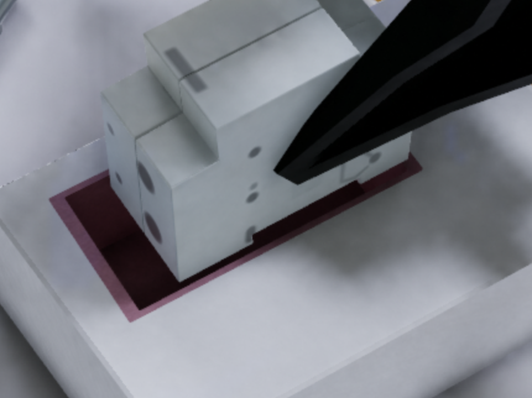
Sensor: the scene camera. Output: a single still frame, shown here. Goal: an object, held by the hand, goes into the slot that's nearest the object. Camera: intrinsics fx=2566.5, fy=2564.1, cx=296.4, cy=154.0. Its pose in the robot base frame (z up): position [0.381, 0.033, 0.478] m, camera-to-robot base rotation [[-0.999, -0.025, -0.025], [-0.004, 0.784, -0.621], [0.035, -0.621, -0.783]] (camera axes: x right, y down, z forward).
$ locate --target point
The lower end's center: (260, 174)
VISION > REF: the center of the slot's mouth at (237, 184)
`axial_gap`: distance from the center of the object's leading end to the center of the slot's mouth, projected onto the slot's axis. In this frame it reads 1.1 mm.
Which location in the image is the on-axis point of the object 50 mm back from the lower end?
(269, 35)
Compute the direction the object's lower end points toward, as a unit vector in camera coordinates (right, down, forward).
[-0.05, 0.63, 0.77]
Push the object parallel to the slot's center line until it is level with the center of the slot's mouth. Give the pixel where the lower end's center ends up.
(260, 176)
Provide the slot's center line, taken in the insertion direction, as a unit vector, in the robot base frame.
[0.00, 0.00, -1.00]
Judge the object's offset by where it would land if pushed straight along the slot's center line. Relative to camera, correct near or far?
Near
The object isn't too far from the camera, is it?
Yes, it is.
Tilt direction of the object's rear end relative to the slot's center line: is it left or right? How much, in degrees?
Right, 1°
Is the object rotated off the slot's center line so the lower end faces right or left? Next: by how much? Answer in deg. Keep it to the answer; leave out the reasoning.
Left, 1°
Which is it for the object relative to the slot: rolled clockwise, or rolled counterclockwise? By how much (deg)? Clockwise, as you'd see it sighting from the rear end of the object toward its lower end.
Counterclockwise, 1°
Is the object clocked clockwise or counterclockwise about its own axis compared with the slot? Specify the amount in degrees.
Counterclockwise, 1°
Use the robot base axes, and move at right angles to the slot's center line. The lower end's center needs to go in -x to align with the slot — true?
No
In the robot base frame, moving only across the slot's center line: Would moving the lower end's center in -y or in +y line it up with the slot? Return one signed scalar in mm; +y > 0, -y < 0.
2.4
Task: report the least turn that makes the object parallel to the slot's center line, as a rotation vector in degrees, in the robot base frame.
[-1, 1, 0]
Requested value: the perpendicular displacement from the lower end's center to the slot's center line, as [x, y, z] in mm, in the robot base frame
[5.6, 2.4, 0.0]
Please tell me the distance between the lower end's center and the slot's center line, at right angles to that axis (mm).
6.0 mm
